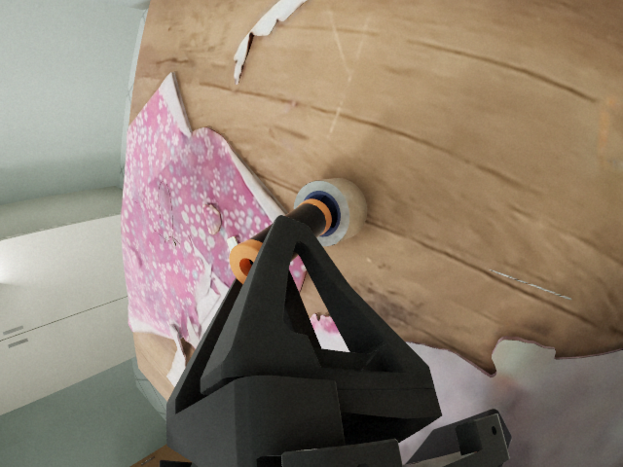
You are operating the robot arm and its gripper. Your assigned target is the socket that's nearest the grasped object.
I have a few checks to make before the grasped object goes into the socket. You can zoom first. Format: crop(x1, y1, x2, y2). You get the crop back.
crop(190, 110, 390, 310)
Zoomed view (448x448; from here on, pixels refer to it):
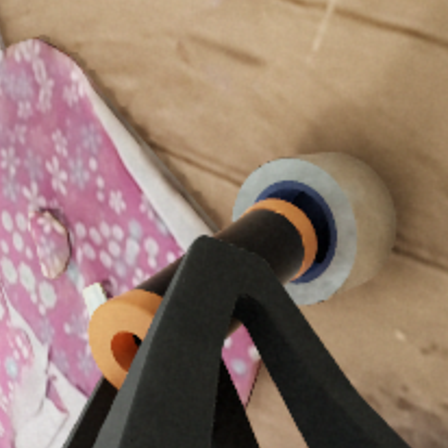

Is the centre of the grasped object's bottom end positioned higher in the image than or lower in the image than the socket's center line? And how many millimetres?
lower, 0.5 mm

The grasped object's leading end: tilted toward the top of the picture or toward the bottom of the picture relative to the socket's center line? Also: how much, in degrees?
up, 12°

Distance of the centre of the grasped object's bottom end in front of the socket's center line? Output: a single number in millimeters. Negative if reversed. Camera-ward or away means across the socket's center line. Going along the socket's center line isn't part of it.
-1.5

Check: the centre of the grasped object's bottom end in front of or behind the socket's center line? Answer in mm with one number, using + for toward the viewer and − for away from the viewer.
-1.5

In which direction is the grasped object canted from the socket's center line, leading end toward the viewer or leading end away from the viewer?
away

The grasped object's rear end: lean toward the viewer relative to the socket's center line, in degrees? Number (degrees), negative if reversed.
4

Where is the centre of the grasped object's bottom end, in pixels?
(279, 238)

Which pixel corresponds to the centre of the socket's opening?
(291, 232)

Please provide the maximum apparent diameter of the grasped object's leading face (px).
83 px

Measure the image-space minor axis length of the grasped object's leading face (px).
70 px

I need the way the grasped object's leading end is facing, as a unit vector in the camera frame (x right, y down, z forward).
[0.43, -0.37, 0.82]

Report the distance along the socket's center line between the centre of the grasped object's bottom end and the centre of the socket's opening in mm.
3.0 mm

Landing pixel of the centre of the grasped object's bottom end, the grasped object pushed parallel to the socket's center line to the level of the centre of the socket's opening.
(286, 236)

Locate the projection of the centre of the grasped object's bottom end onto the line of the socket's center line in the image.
(283, 234)
